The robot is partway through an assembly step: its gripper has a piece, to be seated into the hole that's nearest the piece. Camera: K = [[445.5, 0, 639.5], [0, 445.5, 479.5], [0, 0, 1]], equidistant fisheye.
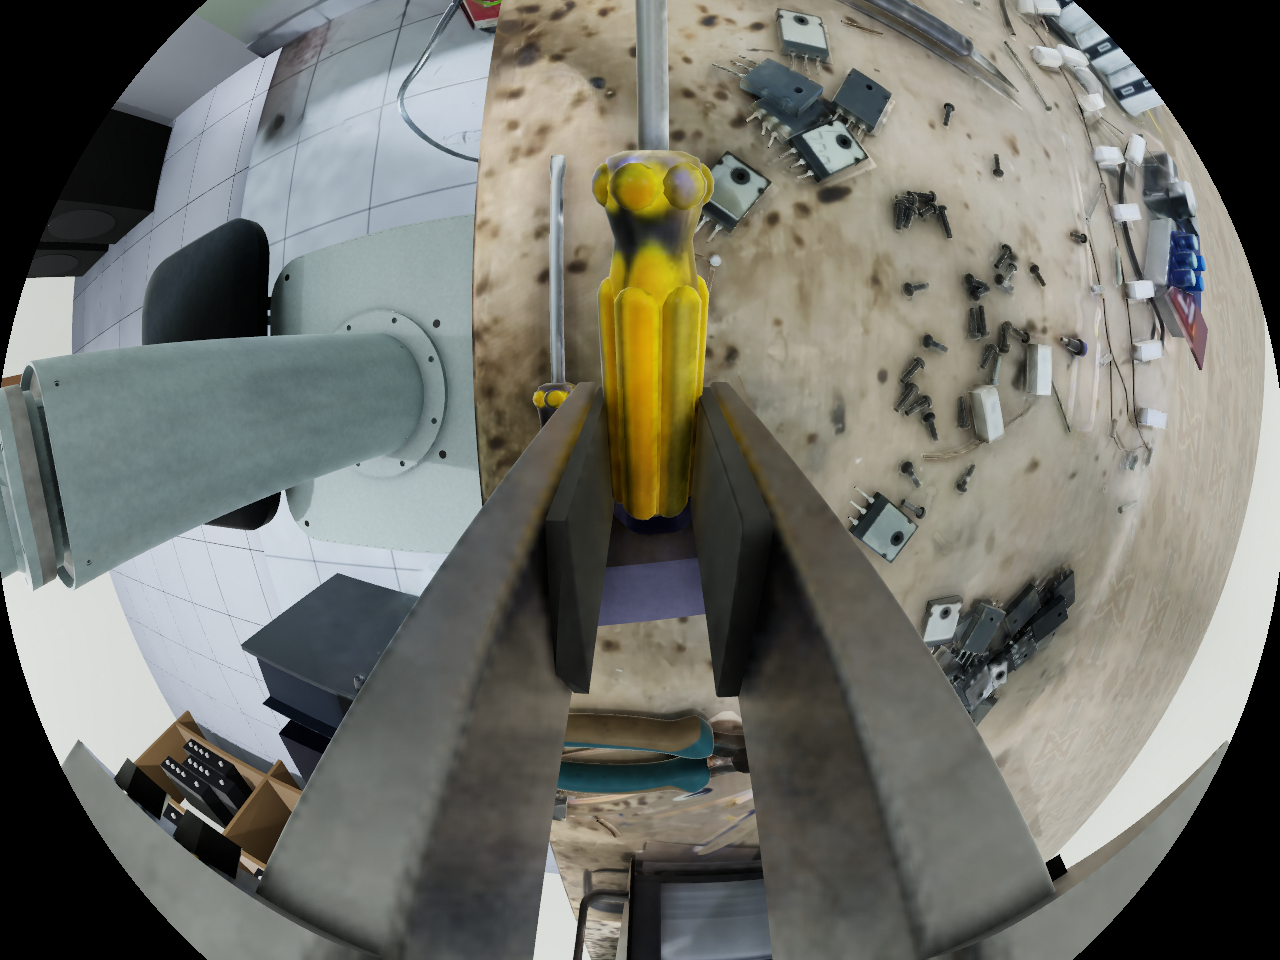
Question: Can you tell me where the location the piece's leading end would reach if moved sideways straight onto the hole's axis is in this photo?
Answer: (655, 493)
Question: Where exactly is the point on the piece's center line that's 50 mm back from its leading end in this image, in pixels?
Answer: (653, 274)
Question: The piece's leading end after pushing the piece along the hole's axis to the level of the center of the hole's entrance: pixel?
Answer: (652, 510)
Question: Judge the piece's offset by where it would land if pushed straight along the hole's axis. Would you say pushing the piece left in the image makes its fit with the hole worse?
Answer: Yes
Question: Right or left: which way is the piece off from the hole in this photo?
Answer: It's off to the left.
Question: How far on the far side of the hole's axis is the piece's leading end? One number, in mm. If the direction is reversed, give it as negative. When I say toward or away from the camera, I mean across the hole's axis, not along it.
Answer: -1.7
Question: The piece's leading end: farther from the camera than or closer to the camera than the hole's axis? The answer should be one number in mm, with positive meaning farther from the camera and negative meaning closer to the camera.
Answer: -1.7
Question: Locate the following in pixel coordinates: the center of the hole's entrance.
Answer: (655, 506)
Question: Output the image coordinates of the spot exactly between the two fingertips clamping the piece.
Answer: (653, 450)
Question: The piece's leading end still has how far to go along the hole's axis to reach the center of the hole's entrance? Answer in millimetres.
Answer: 3.7 mm
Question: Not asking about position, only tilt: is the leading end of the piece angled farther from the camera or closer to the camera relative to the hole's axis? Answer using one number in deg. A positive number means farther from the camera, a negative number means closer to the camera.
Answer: 5
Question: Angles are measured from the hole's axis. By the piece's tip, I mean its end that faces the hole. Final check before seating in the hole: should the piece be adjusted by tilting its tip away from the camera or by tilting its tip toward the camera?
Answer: It should be adjusted by tilting its tip 5° toward the camera.
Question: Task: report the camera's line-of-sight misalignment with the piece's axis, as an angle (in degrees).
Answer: 47°
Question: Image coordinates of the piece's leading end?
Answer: (652, 498)
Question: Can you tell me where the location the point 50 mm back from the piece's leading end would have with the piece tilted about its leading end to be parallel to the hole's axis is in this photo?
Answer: (648, 269)
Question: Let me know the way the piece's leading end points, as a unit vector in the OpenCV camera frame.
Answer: [0.01, 0.76, 0.65]
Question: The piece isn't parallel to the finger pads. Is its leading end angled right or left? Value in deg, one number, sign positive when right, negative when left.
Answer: 0
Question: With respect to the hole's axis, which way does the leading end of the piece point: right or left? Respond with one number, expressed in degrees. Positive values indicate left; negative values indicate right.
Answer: 1
